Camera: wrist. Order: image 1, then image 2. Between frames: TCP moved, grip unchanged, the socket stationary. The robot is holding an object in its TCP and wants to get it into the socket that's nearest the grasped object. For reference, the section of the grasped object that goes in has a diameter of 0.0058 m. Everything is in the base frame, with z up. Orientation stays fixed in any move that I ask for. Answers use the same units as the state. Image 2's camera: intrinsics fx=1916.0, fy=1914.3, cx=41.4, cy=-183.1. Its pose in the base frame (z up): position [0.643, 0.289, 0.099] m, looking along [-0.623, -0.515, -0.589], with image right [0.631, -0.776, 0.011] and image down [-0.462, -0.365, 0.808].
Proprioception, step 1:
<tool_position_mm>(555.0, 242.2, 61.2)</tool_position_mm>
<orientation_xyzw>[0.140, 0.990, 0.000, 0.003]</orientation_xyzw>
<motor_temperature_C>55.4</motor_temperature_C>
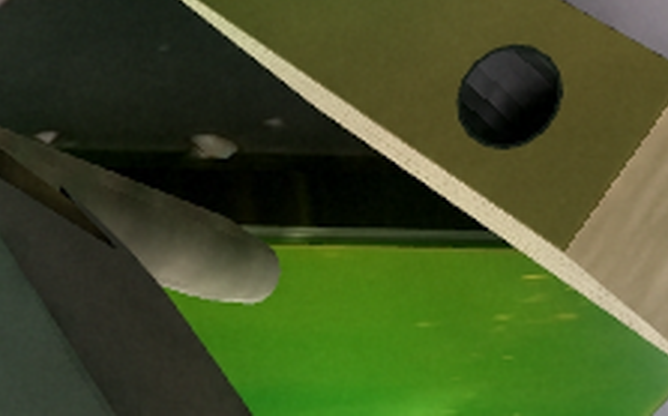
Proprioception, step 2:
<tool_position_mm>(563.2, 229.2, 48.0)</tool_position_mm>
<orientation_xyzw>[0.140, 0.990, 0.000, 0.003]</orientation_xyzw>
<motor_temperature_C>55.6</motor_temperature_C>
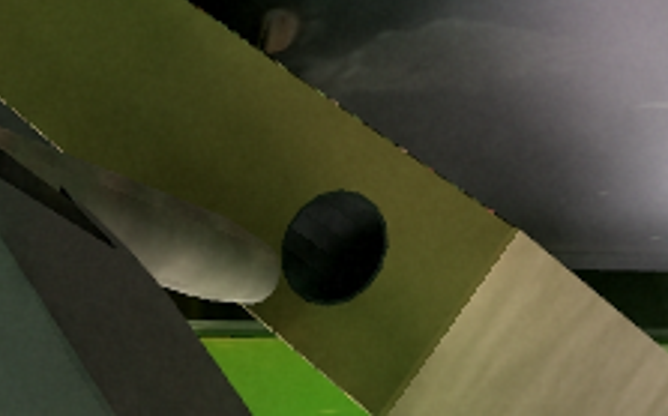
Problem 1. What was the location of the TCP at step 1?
(555.0, 242.2, 61.2)
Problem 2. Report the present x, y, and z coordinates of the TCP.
(563.2, 229.2, 48.0)
